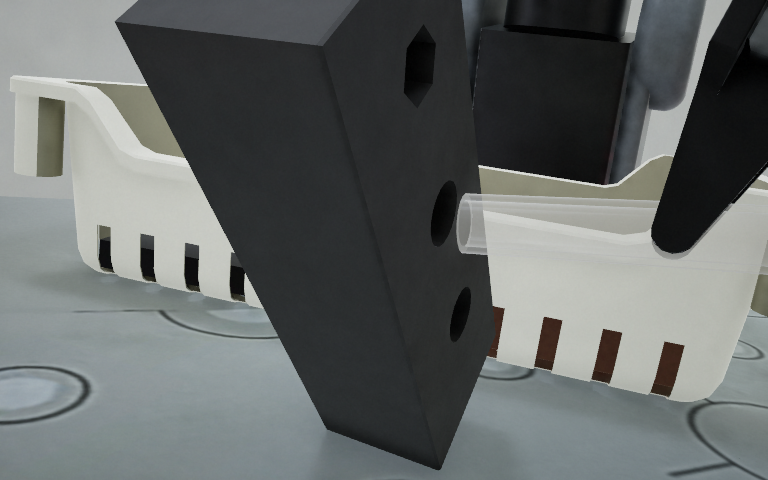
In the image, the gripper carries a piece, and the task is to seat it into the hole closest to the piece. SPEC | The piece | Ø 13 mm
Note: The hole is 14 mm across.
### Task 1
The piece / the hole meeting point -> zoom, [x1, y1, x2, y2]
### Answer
[370, 90, 720, 440]
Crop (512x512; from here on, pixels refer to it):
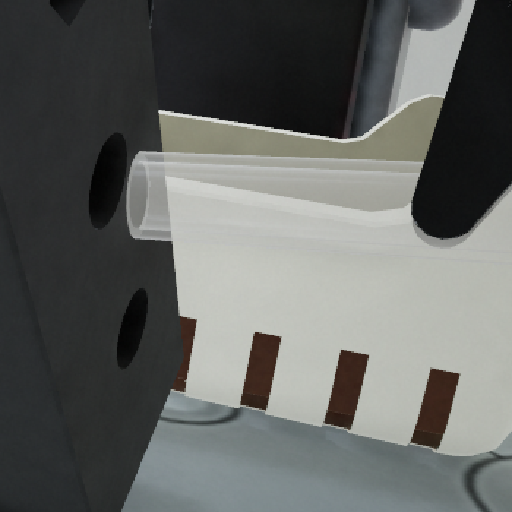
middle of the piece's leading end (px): [138, 195]
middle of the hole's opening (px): [108, 181]
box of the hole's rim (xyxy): [88, 132, 127, 229]
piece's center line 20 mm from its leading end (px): [277, 202]
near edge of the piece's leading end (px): [126, 192]
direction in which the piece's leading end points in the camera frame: [-0.93, -0.06, 0.37]
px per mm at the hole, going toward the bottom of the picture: 7.2
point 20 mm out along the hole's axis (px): [249, 210]
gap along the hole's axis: 1.8 mm
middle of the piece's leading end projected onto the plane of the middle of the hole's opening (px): [127, 192]

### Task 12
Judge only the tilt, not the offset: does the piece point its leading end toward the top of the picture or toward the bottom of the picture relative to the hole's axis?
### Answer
down

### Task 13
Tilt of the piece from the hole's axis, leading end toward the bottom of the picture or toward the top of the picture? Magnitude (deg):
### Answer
9° down

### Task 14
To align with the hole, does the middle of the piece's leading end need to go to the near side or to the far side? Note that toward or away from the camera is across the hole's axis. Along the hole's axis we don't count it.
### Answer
near side

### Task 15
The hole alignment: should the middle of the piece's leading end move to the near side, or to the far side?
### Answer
near side

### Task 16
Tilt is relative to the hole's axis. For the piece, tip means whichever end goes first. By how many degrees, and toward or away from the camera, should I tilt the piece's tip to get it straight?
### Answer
2 degrees, away from the camera.

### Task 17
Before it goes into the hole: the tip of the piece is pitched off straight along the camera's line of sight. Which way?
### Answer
Toward the lens
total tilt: 9°
